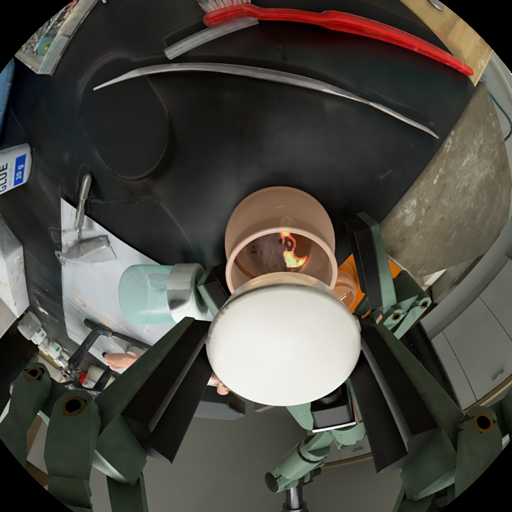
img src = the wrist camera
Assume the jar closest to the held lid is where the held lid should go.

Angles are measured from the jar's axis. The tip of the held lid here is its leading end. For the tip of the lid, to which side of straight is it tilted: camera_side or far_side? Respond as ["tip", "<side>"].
["tip", "far_side"]

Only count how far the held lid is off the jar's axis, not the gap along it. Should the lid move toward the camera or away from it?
toward
